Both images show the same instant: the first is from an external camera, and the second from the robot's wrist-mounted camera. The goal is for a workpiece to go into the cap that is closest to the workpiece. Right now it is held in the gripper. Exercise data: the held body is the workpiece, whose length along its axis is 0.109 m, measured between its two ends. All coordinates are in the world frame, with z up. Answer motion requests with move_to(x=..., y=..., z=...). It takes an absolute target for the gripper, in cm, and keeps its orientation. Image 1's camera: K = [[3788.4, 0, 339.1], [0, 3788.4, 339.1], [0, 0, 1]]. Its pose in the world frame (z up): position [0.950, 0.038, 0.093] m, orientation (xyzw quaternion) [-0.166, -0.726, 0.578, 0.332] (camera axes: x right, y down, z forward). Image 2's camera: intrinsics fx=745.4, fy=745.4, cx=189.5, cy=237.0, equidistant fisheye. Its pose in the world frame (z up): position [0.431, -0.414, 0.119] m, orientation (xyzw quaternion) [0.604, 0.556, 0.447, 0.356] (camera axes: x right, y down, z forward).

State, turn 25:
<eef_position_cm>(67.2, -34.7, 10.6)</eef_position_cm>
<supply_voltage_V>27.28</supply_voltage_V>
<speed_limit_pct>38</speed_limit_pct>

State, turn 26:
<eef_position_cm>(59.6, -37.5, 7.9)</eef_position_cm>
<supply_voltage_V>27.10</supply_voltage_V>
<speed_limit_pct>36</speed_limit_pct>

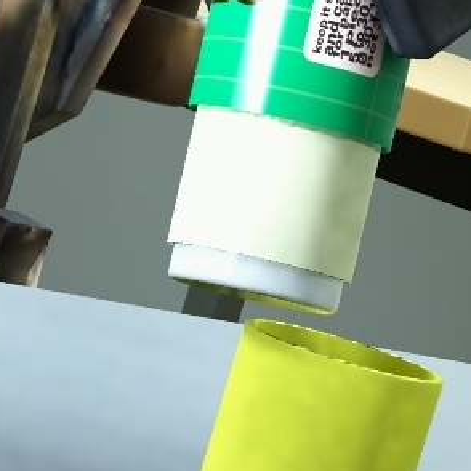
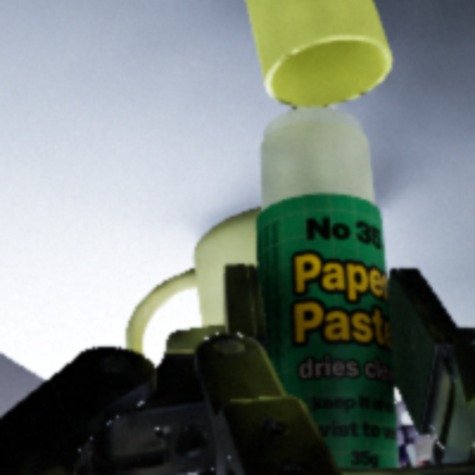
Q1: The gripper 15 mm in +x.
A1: move_to(x=61.1, y=-37.5, z=7.9)
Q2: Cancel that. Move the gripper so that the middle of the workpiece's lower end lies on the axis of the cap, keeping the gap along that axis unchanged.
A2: move_to(x=57.7, y=-37.3, z=7.9)
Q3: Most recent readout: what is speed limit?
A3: 36%
